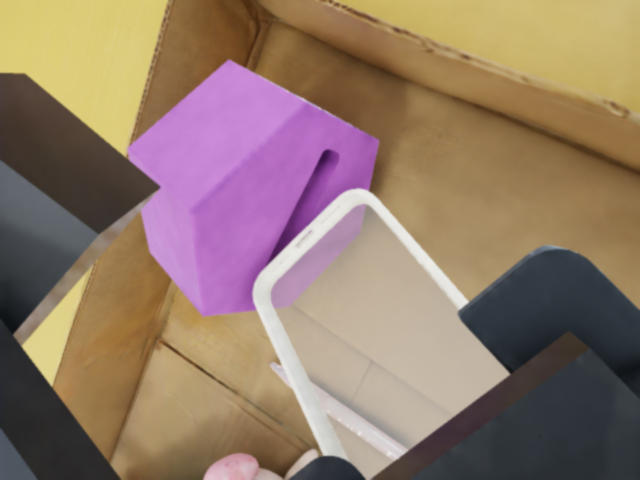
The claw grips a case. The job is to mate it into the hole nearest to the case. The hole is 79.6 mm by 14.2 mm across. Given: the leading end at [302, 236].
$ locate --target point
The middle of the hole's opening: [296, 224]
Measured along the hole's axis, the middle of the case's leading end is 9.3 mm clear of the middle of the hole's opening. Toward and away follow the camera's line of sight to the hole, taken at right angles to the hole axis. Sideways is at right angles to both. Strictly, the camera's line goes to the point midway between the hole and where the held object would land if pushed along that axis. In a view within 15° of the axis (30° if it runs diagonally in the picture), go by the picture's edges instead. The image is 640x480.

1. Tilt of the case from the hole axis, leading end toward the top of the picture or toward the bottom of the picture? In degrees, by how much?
up, 14°
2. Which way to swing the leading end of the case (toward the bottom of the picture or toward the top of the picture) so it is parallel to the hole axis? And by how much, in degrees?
down, 14°
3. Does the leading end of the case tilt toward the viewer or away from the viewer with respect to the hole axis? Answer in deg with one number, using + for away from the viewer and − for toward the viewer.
6
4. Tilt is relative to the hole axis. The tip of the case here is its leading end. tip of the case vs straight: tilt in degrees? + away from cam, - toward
+6°
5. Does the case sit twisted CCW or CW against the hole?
It sits twisted 13° CW.
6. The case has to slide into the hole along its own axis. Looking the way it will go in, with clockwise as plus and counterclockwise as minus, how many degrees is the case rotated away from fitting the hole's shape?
+13°
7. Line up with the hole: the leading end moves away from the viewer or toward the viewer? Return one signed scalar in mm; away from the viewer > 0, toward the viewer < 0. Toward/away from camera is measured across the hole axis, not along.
2.9
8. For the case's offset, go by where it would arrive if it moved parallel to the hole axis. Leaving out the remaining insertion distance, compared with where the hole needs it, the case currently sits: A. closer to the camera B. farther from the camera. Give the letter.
A
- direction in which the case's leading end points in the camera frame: [-0.45, -0.66, 0.60]
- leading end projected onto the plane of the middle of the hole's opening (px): [290, 226]
